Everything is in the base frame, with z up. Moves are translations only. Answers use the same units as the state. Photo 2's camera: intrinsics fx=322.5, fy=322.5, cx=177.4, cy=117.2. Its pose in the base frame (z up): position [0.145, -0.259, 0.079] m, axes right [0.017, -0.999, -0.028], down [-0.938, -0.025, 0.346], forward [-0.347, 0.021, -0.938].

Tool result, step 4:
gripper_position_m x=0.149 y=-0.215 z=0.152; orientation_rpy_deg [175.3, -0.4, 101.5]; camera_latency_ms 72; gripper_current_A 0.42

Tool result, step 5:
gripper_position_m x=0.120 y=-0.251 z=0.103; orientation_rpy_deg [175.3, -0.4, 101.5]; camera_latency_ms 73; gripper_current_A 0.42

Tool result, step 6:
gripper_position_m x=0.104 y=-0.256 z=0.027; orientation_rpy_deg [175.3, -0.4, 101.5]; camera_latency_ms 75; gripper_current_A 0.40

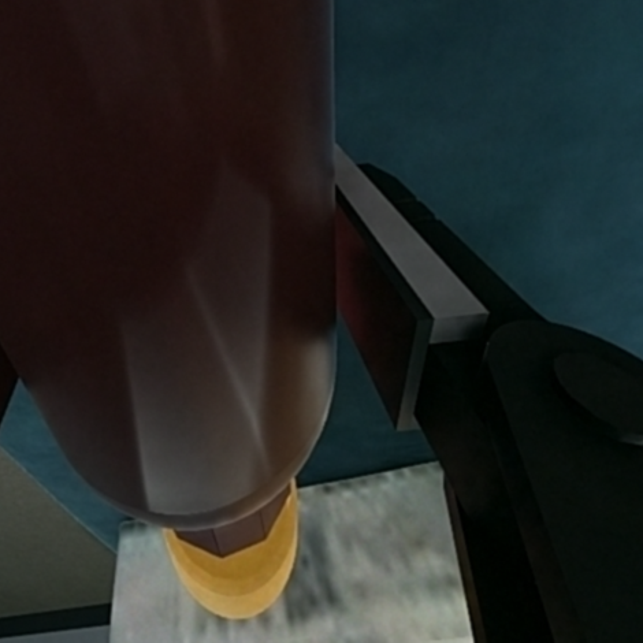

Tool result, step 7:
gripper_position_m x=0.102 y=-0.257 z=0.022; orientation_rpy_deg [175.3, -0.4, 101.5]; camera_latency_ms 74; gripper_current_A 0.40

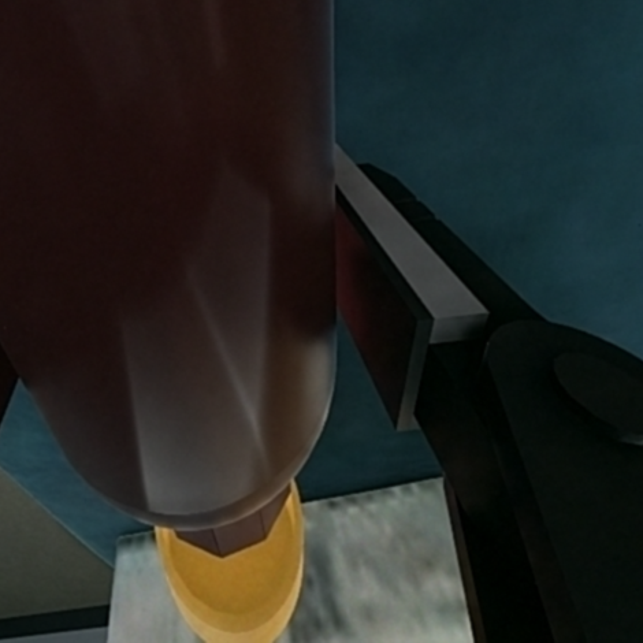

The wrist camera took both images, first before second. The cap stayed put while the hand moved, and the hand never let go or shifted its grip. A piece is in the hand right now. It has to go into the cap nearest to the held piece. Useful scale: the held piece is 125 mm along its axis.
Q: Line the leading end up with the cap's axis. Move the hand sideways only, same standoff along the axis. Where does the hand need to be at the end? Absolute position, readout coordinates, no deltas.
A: x=0.102 y=-0.257 z=0.020

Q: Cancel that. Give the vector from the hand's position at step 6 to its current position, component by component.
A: x=-0.002 y=-0.001 z=-0.005
